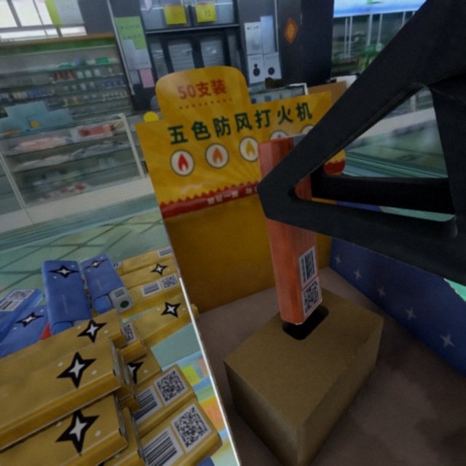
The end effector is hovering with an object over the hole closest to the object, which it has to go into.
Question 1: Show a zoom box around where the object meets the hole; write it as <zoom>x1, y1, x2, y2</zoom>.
<zoom>200, 180, 360, 340</zoom>
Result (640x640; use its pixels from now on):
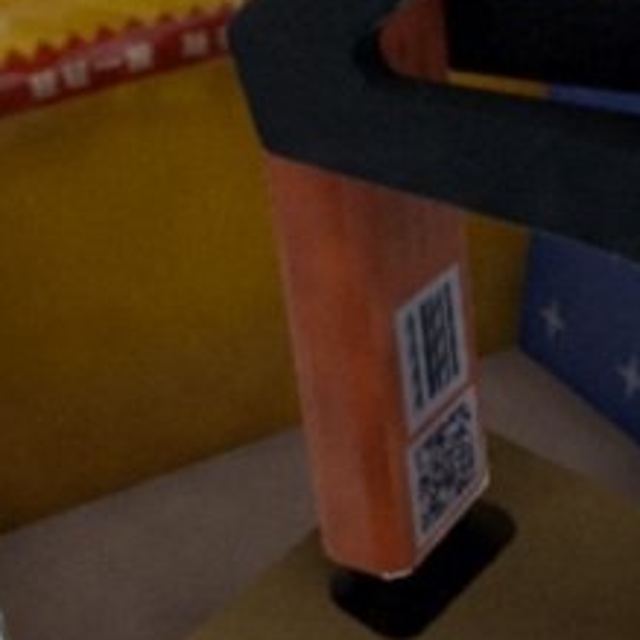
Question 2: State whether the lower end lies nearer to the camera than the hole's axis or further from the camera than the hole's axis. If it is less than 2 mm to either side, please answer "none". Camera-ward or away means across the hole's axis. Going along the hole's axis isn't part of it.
further
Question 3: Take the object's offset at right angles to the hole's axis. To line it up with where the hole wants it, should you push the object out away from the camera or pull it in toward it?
Pull in
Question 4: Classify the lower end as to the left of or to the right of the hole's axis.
left
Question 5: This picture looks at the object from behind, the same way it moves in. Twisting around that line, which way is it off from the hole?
Counterclockwise.
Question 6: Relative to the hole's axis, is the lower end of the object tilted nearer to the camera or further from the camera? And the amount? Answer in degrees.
10 degrees nearer
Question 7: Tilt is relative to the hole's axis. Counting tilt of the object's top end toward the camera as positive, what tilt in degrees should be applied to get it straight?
10°
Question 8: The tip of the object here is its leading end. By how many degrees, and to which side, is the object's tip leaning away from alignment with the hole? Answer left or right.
5 degrees, right
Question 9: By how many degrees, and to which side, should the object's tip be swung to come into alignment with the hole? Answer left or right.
5 degrees, left
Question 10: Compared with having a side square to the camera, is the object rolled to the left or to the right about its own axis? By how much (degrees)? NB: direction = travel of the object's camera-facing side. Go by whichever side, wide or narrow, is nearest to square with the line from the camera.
32 degrees left
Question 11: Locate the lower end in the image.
[408, 514]
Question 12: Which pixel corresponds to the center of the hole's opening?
[423, 557]
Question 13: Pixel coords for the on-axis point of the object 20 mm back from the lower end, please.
[390, 372]
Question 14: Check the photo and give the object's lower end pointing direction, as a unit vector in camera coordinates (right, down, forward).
[0.18, 0.94, 0.30]
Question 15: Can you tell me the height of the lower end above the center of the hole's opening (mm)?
4.4
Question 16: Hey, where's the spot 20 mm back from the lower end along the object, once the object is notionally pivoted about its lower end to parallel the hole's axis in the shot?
[406, 389]
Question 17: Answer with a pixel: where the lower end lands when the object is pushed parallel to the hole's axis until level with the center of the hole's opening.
[408, 540]
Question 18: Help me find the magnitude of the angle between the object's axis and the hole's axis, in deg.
12
